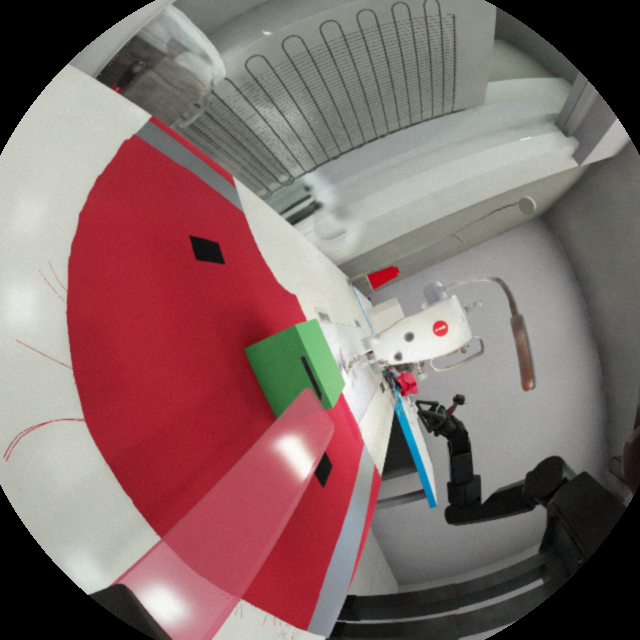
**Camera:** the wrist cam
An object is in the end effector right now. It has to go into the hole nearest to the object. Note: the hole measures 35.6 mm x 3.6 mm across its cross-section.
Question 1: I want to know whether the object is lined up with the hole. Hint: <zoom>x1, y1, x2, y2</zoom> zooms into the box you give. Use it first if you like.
<zoom>170, 320, 430, 580</zoom>
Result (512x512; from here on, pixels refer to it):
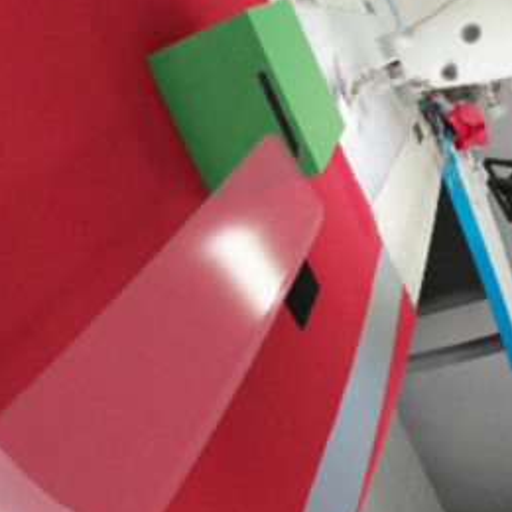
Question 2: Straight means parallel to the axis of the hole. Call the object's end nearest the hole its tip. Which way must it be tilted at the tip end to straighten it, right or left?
left
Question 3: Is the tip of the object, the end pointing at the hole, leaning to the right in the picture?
Yes
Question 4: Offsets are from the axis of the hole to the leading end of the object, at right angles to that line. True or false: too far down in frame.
True
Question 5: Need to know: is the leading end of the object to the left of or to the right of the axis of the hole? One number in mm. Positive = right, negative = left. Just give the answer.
+15
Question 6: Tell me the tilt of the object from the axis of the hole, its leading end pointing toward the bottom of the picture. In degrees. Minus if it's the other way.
-4.5
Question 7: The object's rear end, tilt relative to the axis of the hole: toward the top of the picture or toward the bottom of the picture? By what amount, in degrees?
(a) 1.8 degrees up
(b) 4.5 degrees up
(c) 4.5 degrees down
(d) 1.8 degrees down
c
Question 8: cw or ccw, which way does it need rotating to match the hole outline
cw
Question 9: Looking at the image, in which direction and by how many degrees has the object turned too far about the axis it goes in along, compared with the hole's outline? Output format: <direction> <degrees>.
counterclockwise 6.2
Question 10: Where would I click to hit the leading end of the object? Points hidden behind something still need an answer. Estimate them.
x=299, y=174
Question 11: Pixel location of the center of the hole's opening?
x=280, y=115
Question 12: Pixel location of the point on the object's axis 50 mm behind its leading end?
x=235, y=271
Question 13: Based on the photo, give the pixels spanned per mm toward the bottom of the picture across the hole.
2.5
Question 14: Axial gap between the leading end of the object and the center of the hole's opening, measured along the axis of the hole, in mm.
28 mm
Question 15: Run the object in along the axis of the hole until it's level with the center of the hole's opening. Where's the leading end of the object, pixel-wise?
x=319, y=142
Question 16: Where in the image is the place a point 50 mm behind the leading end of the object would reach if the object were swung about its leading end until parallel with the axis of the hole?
x=241, y=260
